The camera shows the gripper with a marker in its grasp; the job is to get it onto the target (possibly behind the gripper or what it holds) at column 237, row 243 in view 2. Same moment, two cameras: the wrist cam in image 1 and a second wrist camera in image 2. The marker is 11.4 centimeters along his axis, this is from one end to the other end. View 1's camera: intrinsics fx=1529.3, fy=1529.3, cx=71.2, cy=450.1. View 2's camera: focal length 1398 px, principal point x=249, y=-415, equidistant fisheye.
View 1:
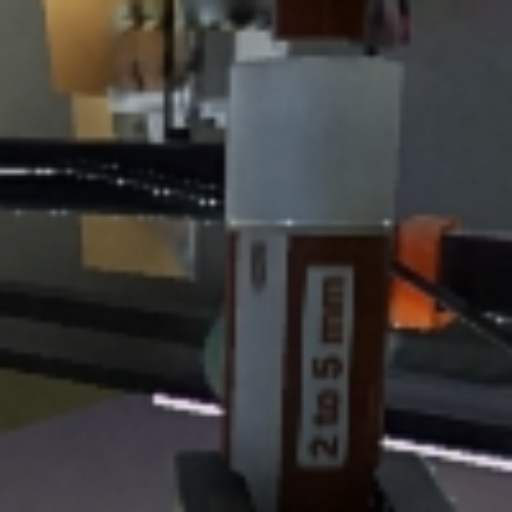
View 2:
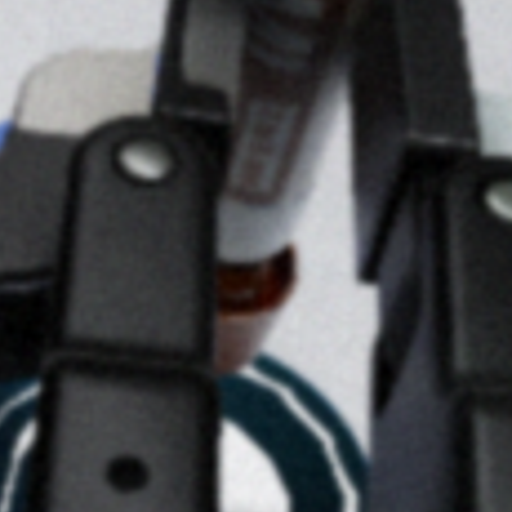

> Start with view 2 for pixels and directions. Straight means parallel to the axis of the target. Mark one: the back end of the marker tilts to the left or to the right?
right
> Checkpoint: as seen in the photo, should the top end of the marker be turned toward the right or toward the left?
left
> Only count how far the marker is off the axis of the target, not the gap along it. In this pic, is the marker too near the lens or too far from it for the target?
Too far
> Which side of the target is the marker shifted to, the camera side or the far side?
The far side, 4.7 mm.
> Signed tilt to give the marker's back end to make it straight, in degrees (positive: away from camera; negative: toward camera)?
+5°
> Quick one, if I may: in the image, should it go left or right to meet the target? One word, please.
right
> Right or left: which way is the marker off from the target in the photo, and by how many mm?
Left, 1.2 mm
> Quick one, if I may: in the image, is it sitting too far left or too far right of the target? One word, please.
left
